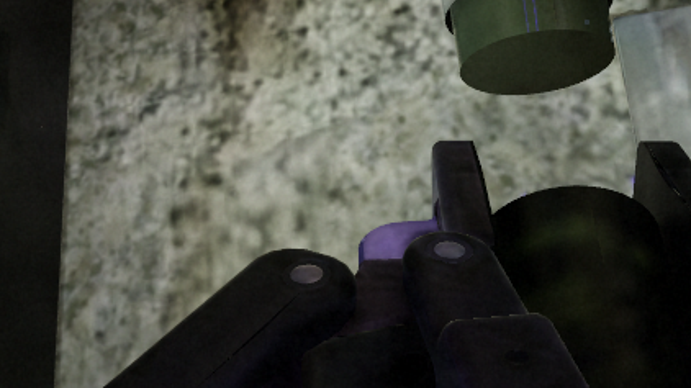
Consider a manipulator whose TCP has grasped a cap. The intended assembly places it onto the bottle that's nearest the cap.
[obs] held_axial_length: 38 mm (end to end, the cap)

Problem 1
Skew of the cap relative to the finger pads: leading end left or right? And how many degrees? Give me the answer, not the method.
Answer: 0°
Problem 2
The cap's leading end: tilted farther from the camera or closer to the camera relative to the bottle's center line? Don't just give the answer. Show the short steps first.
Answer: If it were straight, the cap would be seen about 78° from end-on
It's seen about 51° from end-on
Its back end leans 78 - 51 = 27° closer to the camera, so its leading end points farther from the camera
=> farther
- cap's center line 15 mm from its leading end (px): [579, 328]
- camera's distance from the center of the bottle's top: 17.0 cm
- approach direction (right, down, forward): [-0.08, -0.92, 0.39]
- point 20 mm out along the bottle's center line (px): [554, 173]
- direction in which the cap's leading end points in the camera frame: [0.00, -0.65, 0.76]
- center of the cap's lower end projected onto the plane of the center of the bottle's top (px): [536, 65]
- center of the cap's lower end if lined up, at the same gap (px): [566, 250]
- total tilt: 27°
